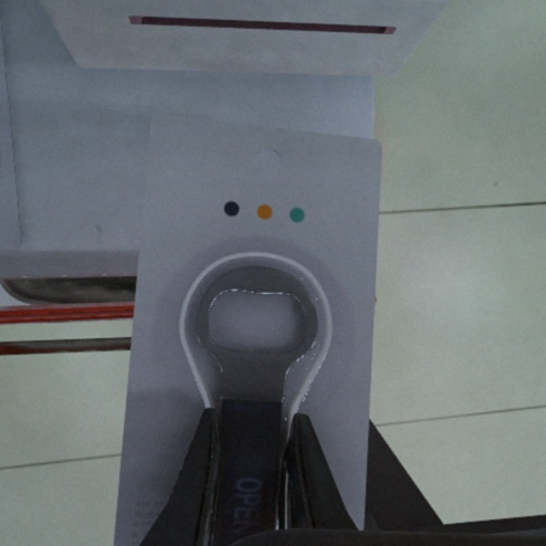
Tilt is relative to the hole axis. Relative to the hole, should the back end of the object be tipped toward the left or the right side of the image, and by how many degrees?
Toward the right side, 6 degrees

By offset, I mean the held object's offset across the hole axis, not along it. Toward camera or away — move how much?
2.5 mm toward the camera.

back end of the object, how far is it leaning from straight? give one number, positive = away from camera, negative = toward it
-4°

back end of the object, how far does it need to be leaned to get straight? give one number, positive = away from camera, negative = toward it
+4°

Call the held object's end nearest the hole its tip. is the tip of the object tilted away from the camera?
yes
